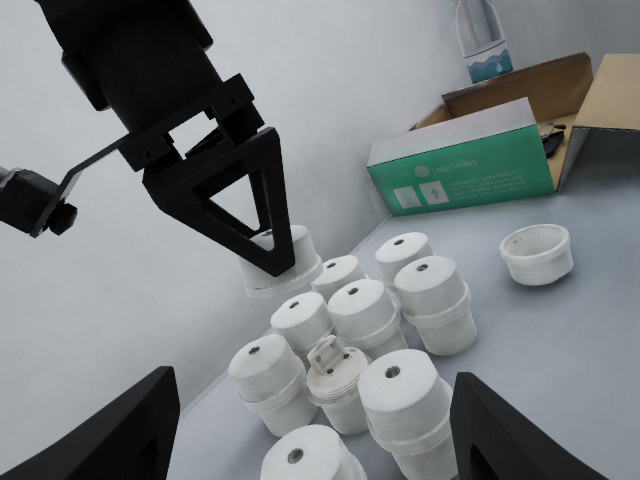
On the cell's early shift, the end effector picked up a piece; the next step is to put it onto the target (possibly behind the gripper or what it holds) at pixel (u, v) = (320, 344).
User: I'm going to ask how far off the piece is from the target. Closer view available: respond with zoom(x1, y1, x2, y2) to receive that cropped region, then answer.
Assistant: zoom(200, 200, 390, 390)
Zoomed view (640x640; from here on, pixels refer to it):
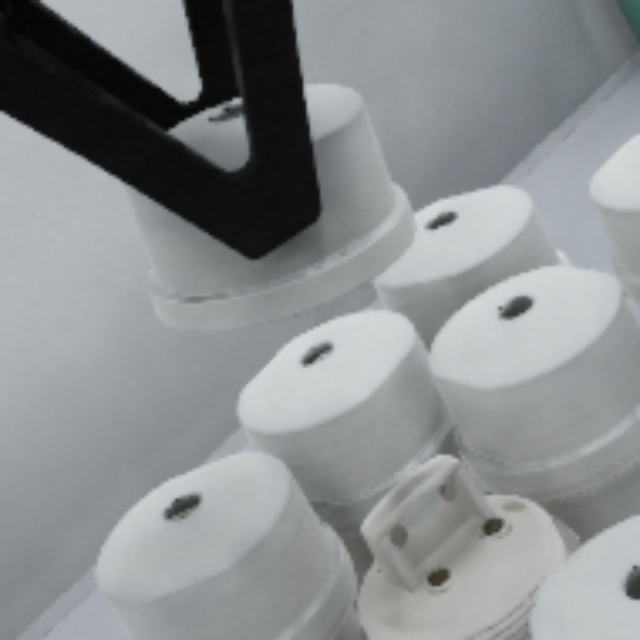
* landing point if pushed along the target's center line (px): [402, 482]
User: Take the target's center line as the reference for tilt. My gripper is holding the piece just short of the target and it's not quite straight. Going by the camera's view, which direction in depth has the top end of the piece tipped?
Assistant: Away from the camera
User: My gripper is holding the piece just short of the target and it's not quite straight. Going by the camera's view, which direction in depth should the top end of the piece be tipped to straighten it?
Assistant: Toward the camera
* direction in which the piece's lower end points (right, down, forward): [0.29, 0.91, 0.29]
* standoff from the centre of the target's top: 52.1 mm
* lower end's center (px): [286, 266]
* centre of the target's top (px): [405, 486]
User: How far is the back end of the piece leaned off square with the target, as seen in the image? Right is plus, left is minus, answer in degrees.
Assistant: 8°
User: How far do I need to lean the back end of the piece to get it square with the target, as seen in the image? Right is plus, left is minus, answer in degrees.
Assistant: -8°
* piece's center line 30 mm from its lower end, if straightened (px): [213, 129]
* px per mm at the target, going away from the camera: 2.7
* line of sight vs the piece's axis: 70°
